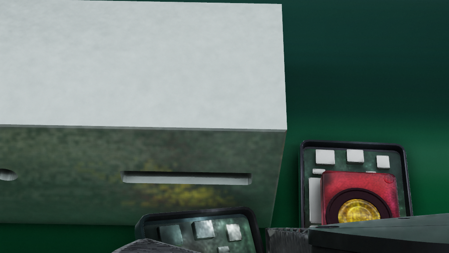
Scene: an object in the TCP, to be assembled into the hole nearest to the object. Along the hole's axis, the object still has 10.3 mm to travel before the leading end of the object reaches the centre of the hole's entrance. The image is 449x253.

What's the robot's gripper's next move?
Swing the object's tail end 15 degrees left and 6 degrees to the near side, pivoting on its leading end. Roll it 22 degrees counterclockwise, as seen from its tail end. Move the object 0.37 cm left and 0.98 cm to the near side. Then guide it straight in.

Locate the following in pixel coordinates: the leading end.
[194, 213]

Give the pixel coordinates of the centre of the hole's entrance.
[186, 178]

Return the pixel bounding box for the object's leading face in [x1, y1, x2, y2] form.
[137, 205, 247, 221]

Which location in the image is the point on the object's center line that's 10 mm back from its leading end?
[199, 237]

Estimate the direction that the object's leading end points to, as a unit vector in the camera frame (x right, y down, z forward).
[-0.23, -0.88, 0.43]

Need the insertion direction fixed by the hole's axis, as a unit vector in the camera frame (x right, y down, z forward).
[0.02, -0.84, 0.54]

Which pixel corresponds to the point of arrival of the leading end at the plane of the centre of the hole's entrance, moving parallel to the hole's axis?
[195, 189]
